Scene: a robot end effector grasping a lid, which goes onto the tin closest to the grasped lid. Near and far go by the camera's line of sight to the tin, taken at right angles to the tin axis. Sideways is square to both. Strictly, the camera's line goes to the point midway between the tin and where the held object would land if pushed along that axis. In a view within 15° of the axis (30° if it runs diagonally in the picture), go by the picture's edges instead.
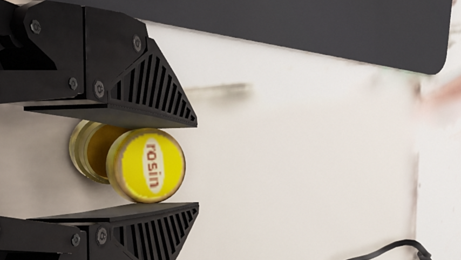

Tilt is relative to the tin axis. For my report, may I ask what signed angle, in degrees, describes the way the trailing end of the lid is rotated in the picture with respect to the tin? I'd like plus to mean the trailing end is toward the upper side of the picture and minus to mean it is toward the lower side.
+12.6°
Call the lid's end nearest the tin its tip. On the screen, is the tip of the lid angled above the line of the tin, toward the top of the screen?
No
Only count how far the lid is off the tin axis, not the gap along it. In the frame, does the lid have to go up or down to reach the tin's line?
It has to go up in the frame.
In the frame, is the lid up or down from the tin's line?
It's down from the line in the frame.
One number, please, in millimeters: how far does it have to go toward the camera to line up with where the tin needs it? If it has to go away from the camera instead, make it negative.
+7.2 mm
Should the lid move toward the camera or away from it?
toward
